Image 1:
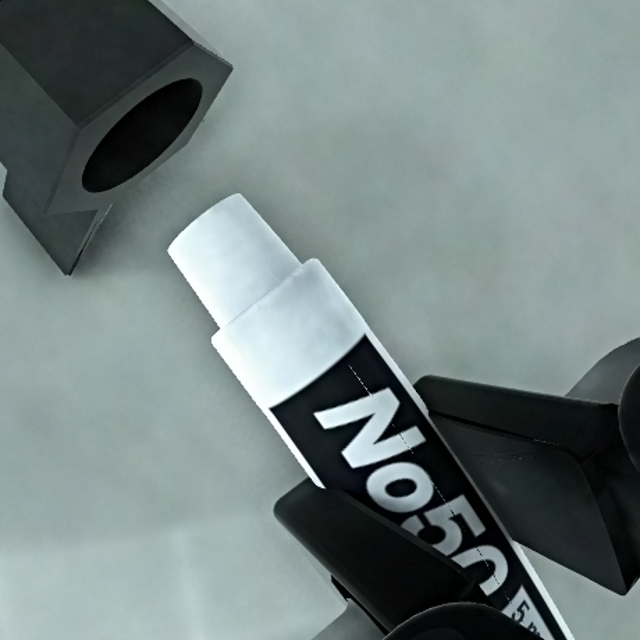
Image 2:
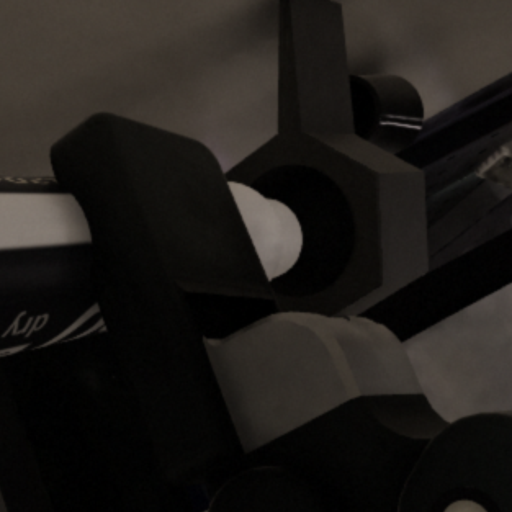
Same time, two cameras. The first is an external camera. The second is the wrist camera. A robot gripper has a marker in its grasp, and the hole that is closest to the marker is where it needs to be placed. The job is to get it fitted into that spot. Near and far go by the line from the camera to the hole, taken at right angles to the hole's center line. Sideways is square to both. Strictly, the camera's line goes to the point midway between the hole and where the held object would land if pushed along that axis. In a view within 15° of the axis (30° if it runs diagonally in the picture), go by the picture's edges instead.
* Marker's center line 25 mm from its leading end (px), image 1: [323, 379]
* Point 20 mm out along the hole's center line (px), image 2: [232, 239]
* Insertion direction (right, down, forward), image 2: [0.50, -0.05, 0.87]
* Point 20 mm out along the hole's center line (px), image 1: [242, 245]
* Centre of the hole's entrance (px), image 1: [144, 137]
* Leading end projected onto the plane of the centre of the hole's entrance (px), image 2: [308, 232]
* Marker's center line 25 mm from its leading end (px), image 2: [183, 246]
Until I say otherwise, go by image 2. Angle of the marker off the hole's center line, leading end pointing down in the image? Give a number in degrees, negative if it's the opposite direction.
1
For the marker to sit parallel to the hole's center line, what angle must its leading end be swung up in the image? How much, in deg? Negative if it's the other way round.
1
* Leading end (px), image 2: [265, 238]
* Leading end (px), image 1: [204, 224]
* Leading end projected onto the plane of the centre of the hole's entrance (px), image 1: [131, 142]
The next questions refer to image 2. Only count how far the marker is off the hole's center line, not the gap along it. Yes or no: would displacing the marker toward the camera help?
No
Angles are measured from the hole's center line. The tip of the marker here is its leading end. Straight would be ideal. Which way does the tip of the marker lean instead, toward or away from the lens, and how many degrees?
Away from the lens, 3°
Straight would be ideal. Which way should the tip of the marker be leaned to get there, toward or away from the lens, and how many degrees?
Toward the lens, 3°
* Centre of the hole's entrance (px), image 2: [293, 230]
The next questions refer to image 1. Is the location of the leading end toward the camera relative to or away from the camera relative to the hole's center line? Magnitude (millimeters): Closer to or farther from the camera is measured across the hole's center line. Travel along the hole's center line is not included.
2.1 mm toward
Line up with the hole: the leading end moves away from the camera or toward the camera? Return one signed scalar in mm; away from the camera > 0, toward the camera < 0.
2.1
